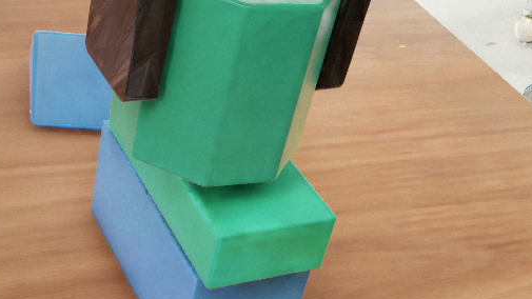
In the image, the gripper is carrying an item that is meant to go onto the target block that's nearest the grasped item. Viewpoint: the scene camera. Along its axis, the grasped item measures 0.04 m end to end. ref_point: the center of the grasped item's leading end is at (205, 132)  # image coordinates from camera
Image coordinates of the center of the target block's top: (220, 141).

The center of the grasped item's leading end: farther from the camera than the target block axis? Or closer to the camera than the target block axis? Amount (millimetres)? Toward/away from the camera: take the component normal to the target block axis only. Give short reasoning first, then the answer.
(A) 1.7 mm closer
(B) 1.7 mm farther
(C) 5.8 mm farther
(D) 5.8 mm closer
Lower end at (205, 132), target block at (220, 141)
Gap along the axis ≈ 5.4 mm
Pushed straight on, it lands at (201, 152)
Its miss has a component of 14.5 px closer to the camera
Scale that way ≈ 2.51 px/mm
Offset = 14.5 / 2.51 = 5.8 mm
Answer: D
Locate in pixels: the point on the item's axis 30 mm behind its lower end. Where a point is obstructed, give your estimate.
(233, 7)
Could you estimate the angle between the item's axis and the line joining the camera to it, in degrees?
58°
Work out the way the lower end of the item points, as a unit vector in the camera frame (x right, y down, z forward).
[-0.25, 0.79, 0.56]
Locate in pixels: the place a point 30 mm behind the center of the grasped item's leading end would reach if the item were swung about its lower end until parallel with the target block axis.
(232, 7)
